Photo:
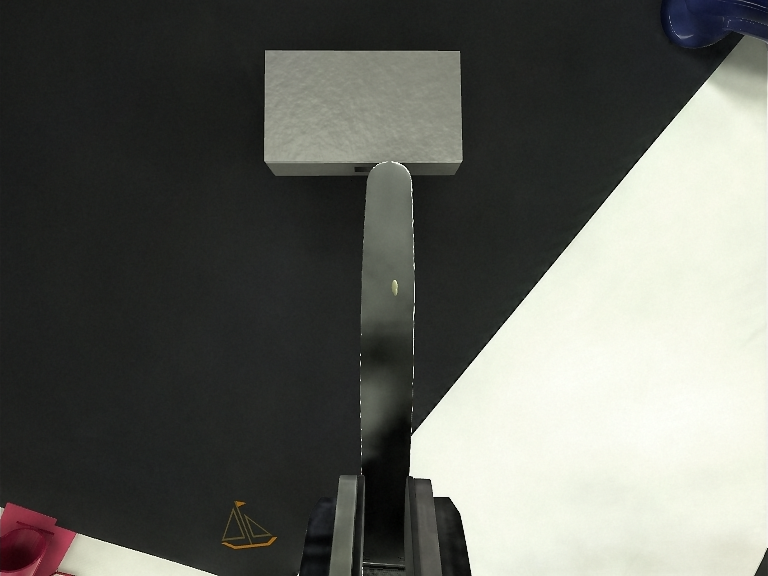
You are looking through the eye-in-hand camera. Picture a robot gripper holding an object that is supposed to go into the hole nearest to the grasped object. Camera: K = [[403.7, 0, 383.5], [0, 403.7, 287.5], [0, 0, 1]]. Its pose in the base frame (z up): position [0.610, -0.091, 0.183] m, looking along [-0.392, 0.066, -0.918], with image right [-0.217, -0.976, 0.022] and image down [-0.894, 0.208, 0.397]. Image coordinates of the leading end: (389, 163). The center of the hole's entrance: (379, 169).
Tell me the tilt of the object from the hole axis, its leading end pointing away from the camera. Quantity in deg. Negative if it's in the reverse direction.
-6
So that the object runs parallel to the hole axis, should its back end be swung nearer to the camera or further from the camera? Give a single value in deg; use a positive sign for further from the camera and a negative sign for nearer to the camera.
-6
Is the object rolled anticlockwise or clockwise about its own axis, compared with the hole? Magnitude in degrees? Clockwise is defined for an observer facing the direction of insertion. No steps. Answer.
Anticlockwise, 6°
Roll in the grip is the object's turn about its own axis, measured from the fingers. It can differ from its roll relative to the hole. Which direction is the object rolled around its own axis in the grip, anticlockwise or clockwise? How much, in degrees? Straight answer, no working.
Anticlockwise, 5°
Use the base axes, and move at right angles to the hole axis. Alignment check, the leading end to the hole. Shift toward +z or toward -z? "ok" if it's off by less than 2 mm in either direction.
-z
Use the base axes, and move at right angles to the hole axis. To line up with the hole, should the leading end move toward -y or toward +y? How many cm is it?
+y, 0.34 cm
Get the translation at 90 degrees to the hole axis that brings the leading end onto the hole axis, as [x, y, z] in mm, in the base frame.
[-2.9, 3.4, -7.1]
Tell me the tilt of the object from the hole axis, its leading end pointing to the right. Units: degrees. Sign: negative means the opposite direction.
1
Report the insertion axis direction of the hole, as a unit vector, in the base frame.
[0.87, -0.19, -0.45]
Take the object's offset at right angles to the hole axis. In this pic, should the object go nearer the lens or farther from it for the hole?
Farther
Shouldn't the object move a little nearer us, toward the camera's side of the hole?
No
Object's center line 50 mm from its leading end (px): (388, 343)
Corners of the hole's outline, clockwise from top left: (353, 166), (405, 166), (404, 171), (354, 172)
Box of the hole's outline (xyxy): [353, 166, 405, 172]
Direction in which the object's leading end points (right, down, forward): [0.01, -1.00, -0.04]
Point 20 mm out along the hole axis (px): (380, 236)
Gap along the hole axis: 0.12 cm
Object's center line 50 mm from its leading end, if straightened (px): (391, 345)
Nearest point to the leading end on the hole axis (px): (379, 173)
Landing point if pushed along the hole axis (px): (389, 159)
